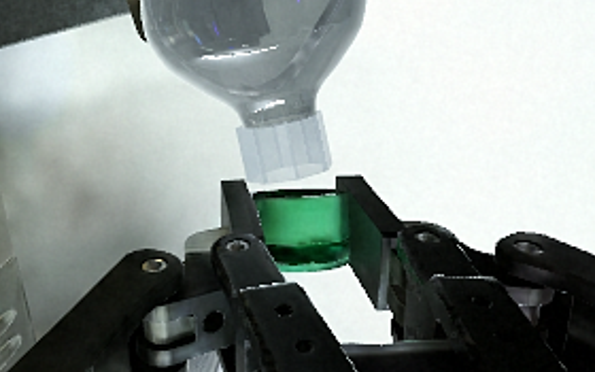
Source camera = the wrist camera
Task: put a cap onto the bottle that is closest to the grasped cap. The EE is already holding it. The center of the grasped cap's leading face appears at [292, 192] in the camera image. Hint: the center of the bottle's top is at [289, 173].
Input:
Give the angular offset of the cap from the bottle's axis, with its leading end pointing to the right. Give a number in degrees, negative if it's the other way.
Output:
8
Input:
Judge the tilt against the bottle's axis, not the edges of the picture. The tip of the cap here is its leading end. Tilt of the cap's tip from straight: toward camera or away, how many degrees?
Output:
Away, 7°
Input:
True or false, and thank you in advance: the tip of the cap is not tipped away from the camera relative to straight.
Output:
False
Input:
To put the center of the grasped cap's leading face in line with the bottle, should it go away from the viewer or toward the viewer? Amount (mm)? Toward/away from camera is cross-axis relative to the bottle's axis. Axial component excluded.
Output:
Can't tell exactly from this view: probably between 1 mm toward and 13 mm away. I'd look again from closer, or from another side.
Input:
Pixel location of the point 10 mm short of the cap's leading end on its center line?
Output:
[295, 227]
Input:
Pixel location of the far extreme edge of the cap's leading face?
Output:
[291, 188]
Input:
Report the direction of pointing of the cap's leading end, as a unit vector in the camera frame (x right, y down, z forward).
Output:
[-0.06, -1.00, 0.05]
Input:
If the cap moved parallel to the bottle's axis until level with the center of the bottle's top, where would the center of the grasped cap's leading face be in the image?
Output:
[288, 174]
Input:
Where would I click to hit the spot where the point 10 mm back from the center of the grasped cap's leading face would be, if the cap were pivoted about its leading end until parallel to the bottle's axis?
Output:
[299, 225]
